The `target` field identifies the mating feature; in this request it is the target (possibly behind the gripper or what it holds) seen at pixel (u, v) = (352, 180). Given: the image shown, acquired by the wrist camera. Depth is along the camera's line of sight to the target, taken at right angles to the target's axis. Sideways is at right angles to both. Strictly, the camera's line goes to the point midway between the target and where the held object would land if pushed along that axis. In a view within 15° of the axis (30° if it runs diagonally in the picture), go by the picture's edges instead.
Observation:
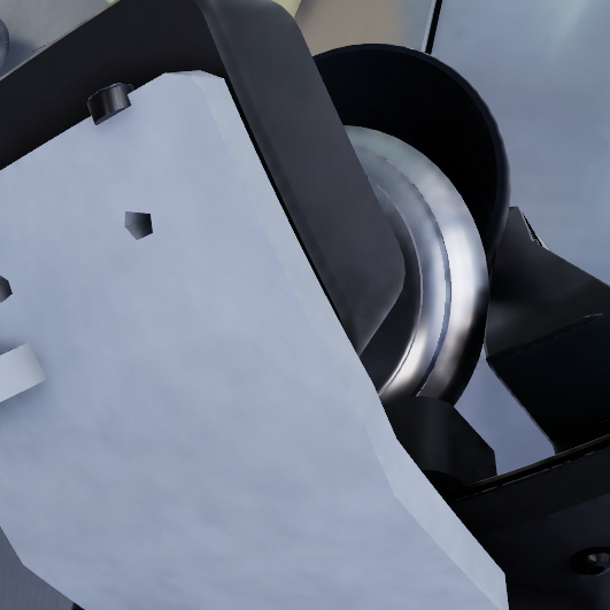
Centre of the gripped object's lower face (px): (321, 295)
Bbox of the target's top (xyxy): [215, 40, 508, 337]
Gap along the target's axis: 8.0 mm
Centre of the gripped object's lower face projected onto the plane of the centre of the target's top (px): (336, 300)
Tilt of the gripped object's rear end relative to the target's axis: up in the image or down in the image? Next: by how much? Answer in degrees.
Down, 7°
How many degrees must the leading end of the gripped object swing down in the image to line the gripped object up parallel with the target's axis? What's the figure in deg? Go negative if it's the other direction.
7
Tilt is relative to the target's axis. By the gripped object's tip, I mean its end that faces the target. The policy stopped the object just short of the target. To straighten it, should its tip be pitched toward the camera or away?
Its tip should be pitched away from the camera.
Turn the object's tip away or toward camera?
away
